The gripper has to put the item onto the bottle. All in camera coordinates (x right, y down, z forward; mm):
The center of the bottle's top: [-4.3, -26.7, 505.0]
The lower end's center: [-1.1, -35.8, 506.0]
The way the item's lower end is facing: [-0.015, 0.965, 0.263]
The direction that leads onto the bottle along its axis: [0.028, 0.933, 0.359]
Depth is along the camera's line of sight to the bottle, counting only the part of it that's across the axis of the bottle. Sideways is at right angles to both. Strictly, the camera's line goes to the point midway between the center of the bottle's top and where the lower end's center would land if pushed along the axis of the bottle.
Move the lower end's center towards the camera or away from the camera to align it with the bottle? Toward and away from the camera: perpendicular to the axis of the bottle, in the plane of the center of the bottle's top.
towards
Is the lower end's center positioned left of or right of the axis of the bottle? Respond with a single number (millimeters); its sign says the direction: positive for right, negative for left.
3.5
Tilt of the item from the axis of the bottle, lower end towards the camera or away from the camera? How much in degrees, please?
towards, 6°
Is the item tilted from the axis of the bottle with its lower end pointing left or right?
left
